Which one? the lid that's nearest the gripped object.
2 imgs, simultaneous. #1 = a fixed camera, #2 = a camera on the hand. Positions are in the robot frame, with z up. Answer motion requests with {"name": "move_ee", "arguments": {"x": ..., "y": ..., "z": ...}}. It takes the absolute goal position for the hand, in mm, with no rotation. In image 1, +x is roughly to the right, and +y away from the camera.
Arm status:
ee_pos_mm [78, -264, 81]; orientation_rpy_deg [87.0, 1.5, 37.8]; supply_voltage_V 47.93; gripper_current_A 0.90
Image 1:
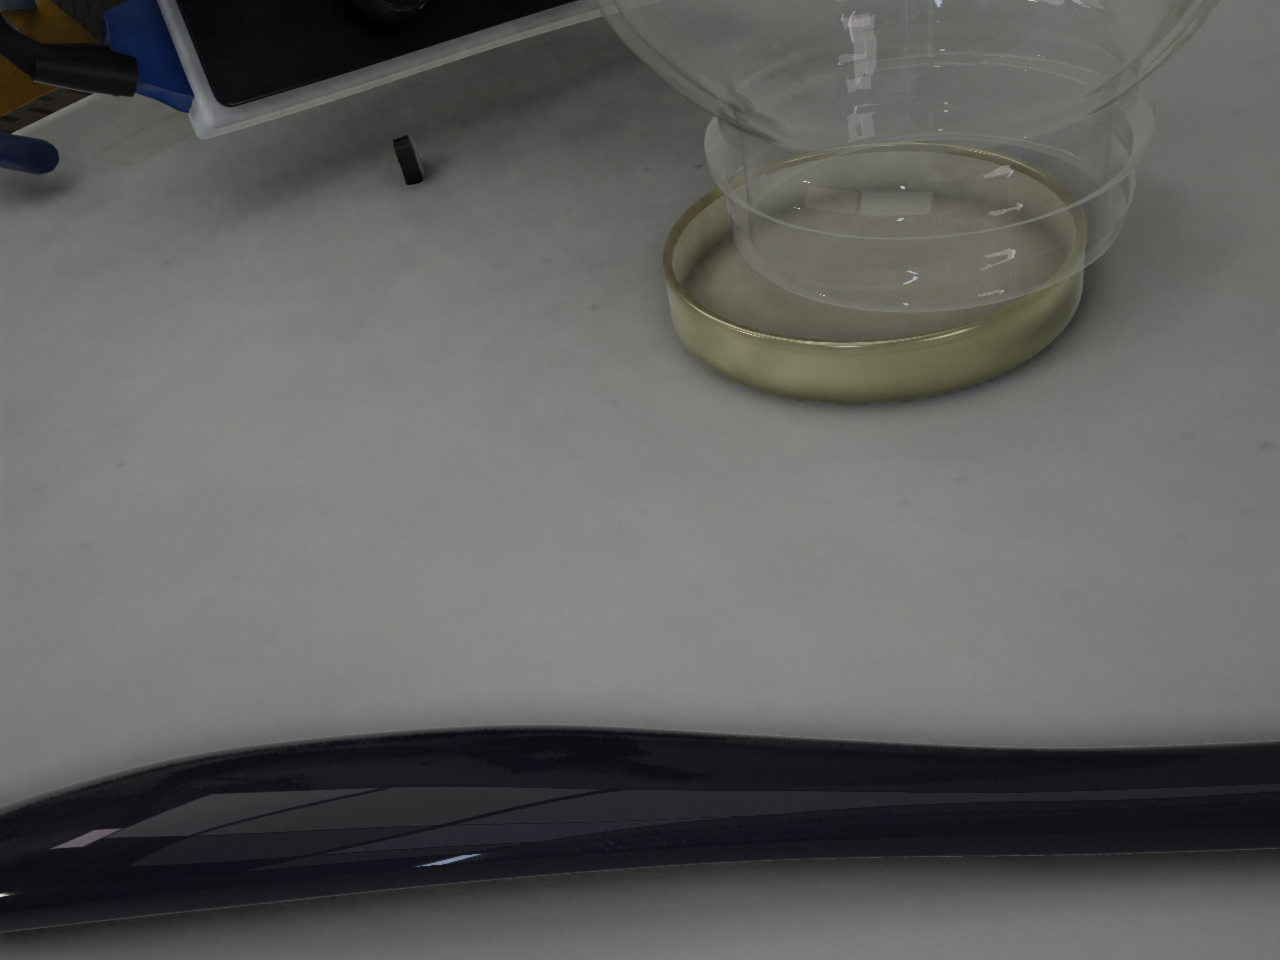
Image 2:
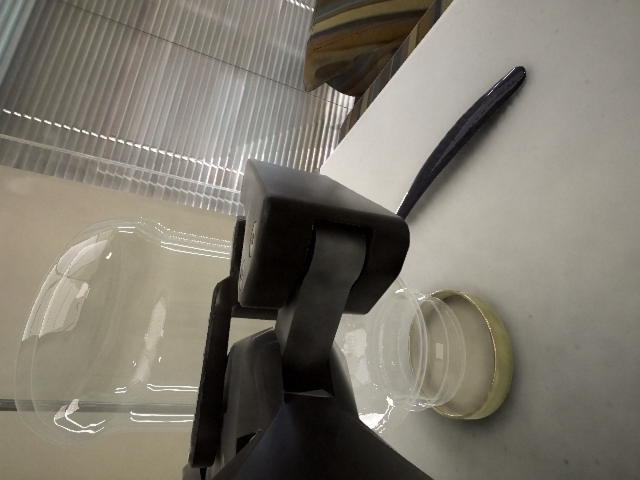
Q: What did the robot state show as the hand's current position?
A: [78, -264, 81]
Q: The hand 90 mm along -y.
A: {"name": "move_ee", "arguments": {"x": 78, "y": -354, "z": 81}}
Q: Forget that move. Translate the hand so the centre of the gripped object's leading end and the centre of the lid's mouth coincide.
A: {"name": "move_ee", "arguments": {"x": 69, "y": -260, "z": 77}}
